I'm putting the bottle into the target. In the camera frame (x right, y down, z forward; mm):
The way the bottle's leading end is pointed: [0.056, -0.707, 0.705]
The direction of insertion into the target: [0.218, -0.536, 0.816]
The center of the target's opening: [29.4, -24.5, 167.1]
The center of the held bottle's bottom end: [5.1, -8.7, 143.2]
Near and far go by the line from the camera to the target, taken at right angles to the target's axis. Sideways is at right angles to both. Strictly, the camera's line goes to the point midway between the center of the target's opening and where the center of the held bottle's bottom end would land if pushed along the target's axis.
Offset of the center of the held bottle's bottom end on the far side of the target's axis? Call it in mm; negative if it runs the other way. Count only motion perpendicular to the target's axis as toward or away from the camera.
3.3

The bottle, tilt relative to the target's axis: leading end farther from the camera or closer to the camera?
Closer

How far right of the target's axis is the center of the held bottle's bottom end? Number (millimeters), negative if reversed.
-17.1

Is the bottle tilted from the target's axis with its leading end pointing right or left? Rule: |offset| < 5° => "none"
Left
